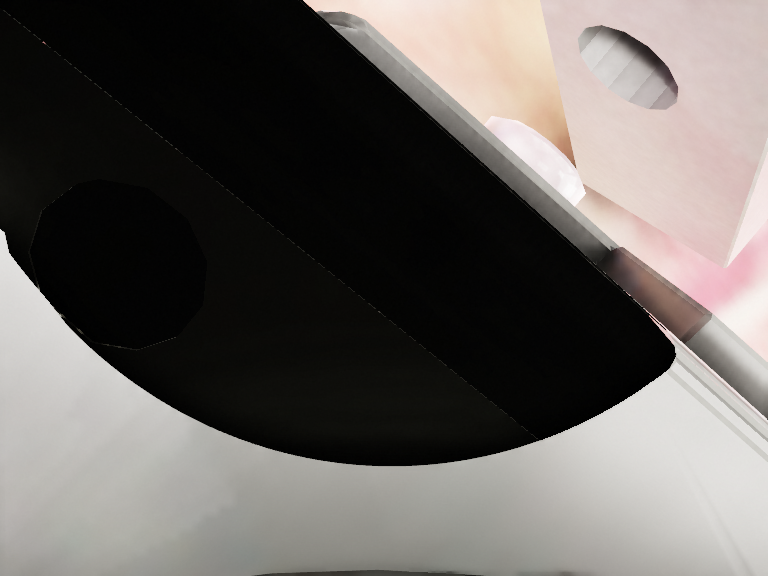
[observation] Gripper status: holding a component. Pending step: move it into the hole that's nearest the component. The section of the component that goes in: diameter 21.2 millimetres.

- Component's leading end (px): x=542, y=149
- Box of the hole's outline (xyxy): [578, 25, 677, 109]
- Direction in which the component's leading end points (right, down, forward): [0.64, -0.76, -0.09]
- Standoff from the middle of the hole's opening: 25.9 mm
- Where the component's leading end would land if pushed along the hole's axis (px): x=639, y=33
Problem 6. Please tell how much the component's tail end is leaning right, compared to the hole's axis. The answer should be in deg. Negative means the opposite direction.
-1
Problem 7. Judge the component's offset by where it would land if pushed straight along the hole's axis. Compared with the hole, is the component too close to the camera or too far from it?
Too close
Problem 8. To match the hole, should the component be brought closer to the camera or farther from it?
Farther
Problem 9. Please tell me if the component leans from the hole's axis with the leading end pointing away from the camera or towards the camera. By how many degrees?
4 deg towards
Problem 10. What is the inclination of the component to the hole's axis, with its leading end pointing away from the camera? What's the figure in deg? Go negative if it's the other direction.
-4
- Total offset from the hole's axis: 13.1 mm
